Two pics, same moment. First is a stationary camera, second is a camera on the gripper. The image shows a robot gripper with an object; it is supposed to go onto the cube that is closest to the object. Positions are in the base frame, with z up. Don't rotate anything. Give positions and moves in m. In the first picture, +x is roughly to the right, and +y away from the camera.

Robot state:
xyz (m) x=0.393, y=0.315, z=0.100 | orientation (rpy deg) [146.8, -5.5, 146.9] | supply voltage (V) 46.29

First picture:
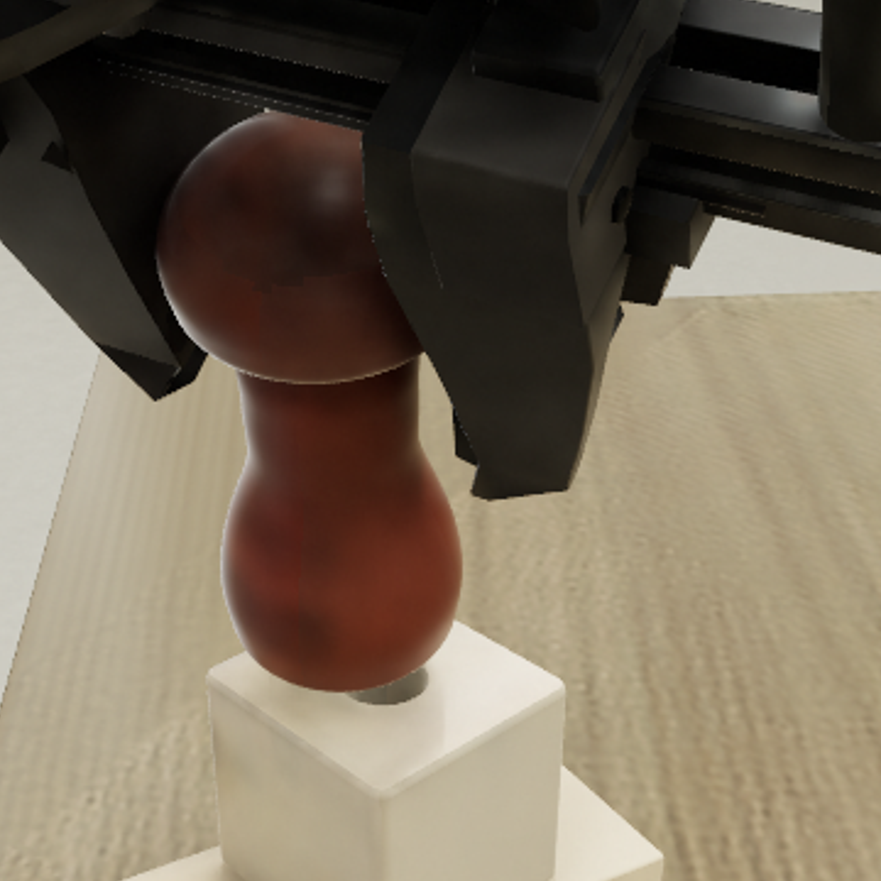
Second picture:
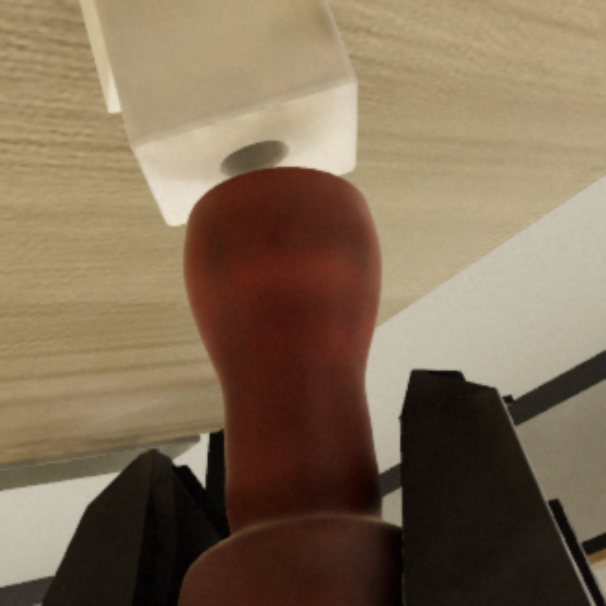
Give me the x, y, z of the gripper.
x=0.393, y=0.315, z=0.100
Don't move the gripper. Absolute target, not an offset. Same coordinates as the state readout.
x=0.393, y=0.315, z=0.100
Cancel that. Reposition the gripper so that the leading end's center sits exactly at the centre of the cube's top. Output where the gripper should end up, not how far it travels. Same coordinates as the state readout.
x=0.398, y=0.318, z=0.089
